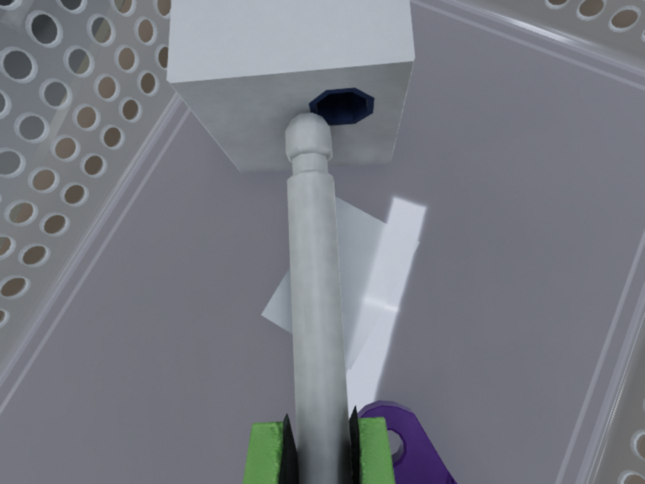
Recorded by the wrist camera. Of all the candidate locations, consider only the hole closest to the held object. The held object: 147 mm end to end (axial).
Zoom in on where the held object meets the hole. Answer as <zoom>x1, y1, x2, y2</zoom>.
<zoom>200, 60, 430, 290</zoom>
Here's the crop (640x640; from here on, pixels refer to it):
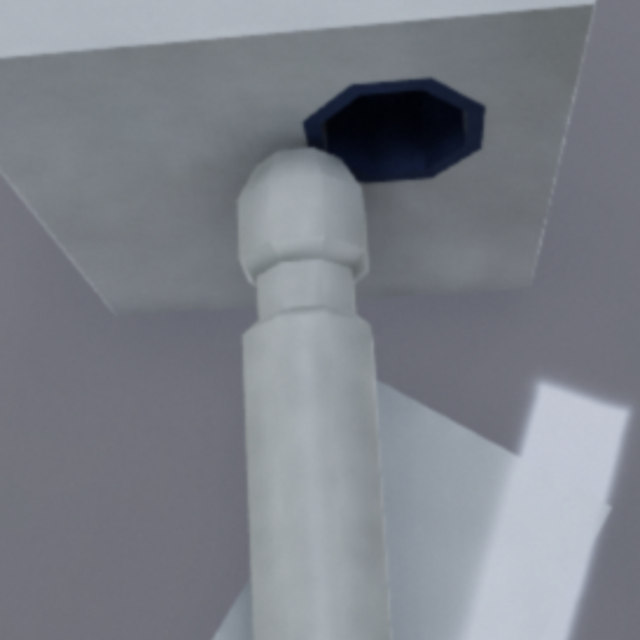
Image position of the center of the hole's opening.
(394,135)
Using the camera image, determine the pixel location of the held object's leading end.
(300,169)
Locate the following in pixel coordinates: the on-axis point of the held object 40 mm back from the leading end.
(320,571)
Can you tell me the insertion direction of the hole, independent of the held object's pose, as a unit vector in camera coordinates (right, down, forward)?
[-0.03, -0.98, 0.20]
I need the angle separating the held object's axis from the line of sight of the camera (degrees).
61 degrees
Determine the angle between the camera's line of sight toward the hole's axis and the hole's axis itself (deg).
58 degrees
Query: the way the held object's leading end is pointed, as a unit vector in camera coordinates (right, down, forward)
[-0.05, -0.98, 0.19]
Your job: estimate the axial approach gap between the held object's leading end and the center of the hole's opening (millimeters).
2 mm
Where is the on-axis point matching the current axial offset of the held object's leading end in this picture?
(395,151)
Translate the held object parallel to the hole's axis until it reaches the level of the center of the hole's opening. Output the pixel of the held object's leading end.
(300,153)
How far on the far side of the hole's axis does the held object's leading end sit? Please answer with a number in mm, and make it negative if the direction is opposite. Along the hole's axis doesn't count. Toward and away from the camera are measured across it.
2
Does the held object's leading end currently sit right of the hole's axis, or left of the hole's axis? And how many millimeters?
Left, 9 mm
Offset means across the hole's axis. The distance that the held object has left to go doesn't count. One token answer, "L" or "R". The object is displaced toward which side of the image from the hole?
L
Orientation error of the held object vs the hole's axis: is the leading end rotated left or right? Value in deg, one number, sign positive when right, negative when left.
-1
